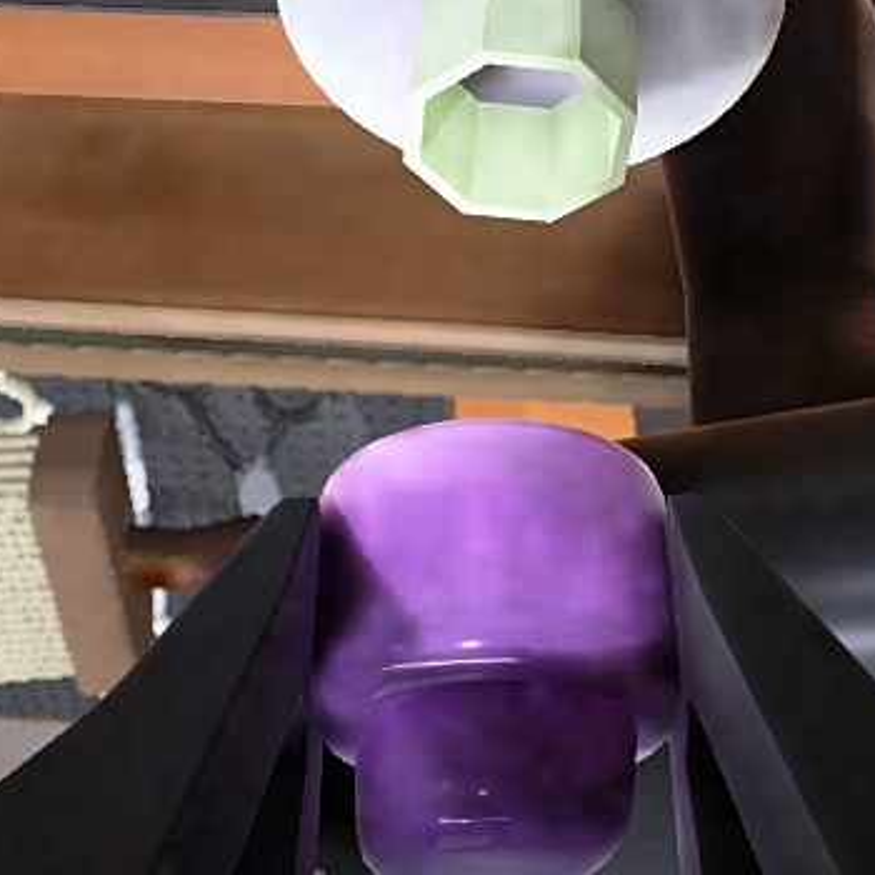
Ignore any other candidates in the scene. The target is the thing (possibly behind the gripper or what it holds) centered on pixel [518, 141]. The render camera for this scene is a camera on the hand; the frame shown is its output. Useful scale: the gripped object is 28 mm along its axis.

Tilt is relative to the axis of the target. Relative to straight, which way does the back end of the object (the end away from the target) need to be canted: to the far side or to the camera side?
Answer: Camera side
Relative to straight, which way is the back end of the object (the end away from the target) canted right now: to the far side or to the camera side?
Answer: Far side
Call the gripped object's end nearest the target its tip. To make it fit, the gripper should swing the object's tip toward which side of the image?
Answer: Right
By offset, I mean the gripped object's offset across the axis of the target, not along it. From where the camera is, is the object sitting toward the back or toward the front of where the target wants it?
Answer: back
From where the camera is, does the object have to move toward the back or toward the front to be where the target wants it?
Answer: front
